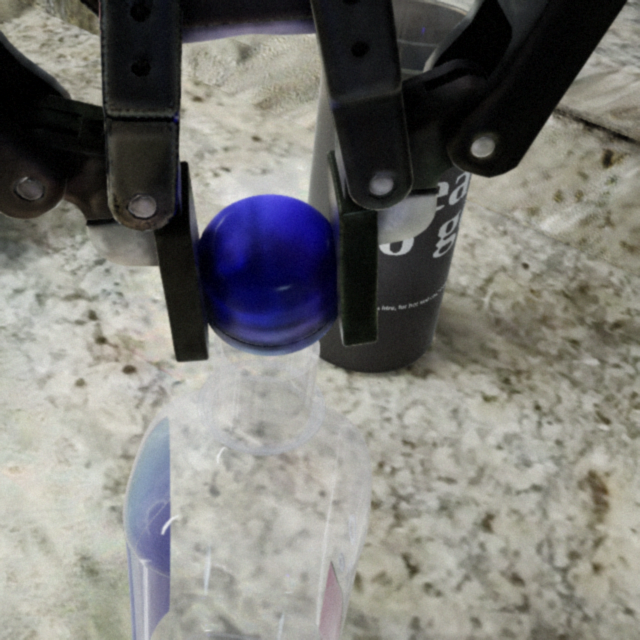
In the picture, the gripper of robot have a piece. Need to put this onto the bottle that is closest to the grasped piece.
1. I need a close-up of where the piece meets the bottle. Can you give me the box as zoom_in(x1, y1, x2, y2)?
zoom_in(150, 190, 530, 570)
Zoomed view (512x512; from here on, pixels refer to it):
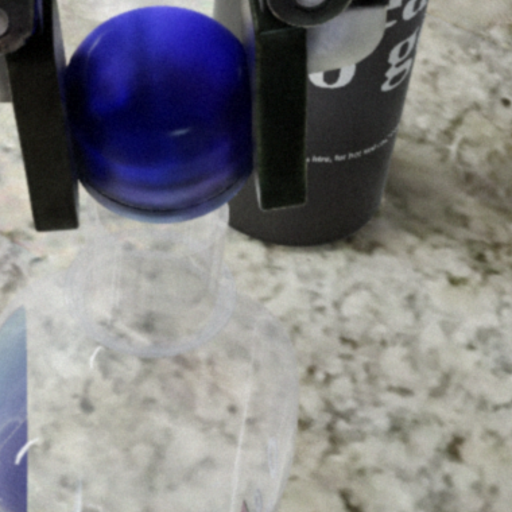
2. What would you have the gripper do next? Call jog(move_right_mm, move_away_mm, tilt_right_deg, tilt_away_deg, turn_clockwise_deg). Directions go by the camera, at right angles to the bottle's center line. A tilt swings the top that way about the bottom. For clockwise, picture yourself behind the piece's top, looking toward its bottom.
jog(-0.2, 5.4, 5, 16, 0)
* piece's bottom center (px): [164, 144]
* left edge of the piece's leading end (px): [71, 141]
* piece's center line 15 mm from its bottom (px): [160, 89]
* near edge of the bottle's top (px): [153, 259]
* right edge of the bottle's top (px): [229, 213]
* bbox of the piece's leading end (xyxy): [71, 70, 257, 224]
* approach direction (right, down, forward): [-0.10, 0.74, 0.66]
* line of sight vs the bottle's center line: 47 degrees
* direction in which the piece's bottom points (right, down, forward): [0.01, 0.55, 0.84]
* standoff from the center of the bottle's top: 19.3 mm
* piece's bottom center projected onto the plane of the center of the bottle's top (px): [157, 229]
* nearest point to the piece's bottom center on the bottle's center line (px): [165, 123]
